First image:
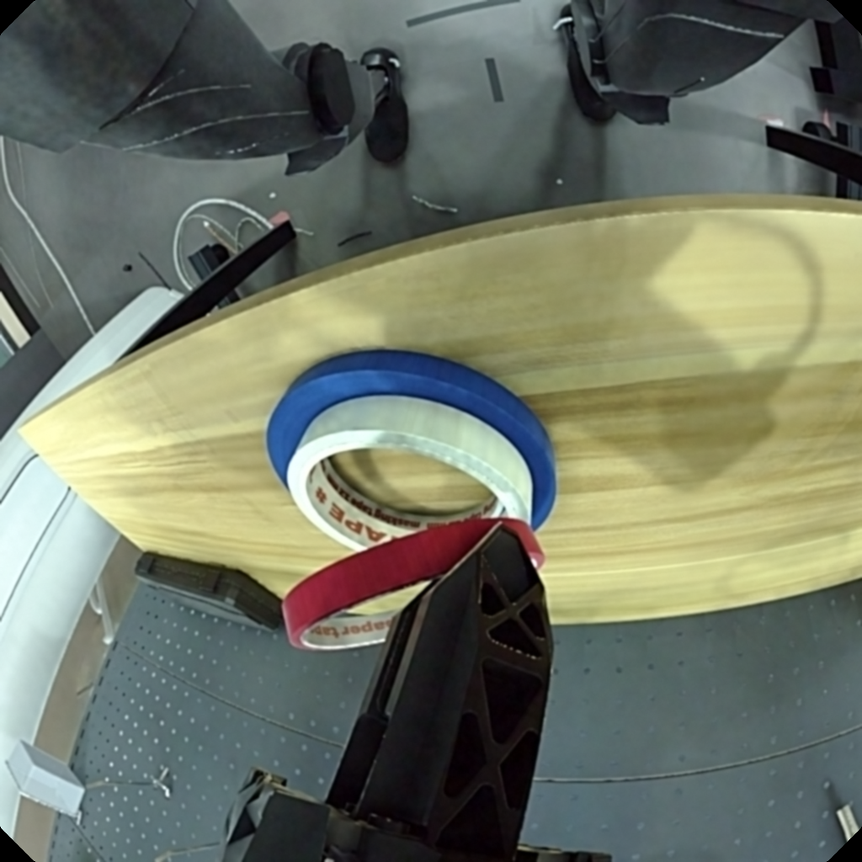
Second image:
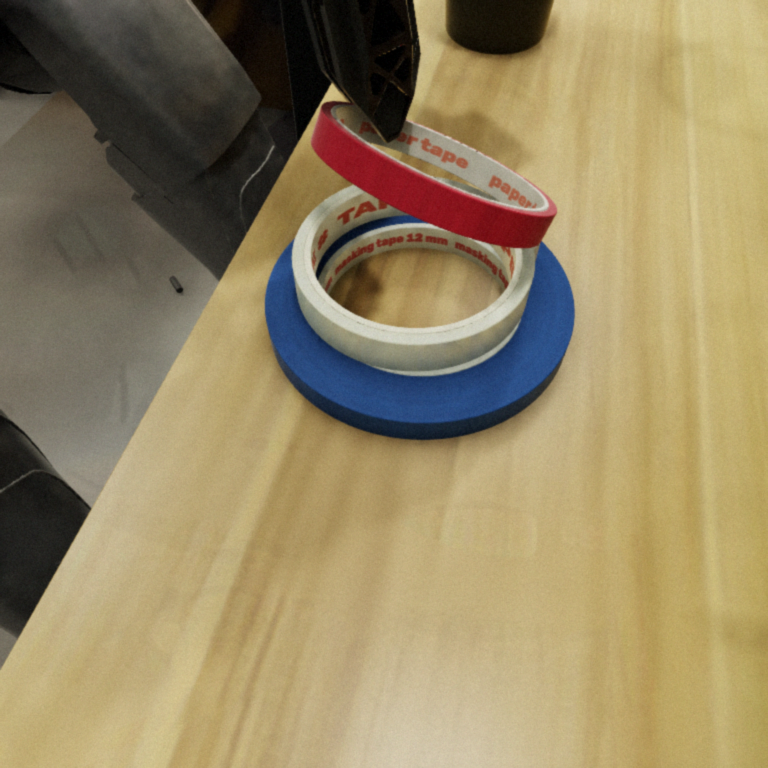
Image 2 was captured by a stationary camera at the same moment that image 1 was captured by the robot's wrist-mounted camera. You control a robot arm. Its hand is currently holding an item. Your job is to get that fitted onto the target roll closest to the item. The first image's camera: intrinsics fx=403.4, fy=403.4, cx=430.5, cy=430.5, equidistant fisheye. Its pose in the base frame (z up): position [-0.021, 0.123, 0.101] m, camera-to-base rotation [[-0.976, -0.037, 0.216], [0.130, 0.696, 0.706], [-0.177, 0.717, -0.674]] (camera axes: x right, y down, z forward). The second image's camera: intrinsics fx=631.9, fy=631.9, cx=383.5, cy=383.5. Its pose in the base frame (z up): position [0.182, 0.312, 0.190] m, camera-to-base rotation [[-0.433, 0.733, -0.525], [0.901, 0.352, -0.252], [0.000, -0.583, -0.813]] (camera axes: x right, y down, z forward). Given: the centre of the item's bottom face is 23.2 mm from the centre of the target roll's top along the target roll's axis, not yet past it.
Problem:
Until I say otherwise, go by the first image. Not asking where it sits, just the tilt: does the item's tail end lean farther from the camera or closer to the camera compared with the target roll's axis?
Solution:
farther
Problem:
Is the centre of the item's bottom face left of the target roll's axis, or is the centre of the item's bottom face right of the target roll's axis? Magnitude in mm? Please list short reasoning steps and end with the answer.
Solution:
Leading end at [411, 580], target roll at [406, 519]
Gap along the axis ≈ 23.2 mm
Pushed straight on, it lands at [424, 522]
Its miss has a component of 17.9 px right
Scale that way ≈ 2.76 px/mm
Offset = 17.9 / 2.76 = 6.5 mm
Final answer: 6.5 mm right
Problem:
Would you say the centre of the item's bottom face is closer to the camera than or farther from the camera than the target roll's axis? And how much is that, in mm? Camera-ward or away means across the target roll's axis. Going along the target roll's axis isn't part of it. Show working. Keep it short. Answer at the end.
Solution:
The first image: leading end at [411, 580], target roll at [406, 519]
The second image: leading end at [428, 187], target roll at [416, 249]
Let g be the gap along the axis, d the offset away from the first image's camera, and s the offset to the right in the first image
s ≈ 6.5 mm
In the first image it looks 19.6 mm out along the axis: 0.87 g + 0.49 d - 0.01 s = 19.6
In the second image it looks 21.1 mm out along the axis: 0.74 g - 0.41 d + 0.53 s = 21.1
Solving: g = 23.2 mm, d = -1.1 mm
Final answer: 1.1 mm closer
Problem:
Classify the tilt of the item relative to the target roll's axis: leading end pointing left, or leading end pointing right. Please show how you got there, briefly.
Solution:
Leading end at [411, 580]
10 mm back along its center line: [421, 608]
If it were straight, that would be at [405, 608]
The difference has a component of 15.6 px right
At about 3.11 px/mm, that's 15.6 / 3.11 = 5.0 mm
Its tail end leans asin(5.0 / 10) = 30° that way, so its leading end points left
Final answer: left
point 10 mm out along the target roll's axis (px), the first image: [400, 543]
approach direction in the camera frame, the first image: [0.18, -0.72, 0.67]
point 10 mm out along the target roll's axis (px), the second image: [417, 227]
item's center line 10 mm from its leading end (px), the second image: [440, 159]
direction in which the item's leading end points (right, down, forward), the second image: [-0.37, 0.78, 0.50]
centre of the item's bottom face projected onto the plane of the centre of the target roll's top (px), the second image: [425, 238]
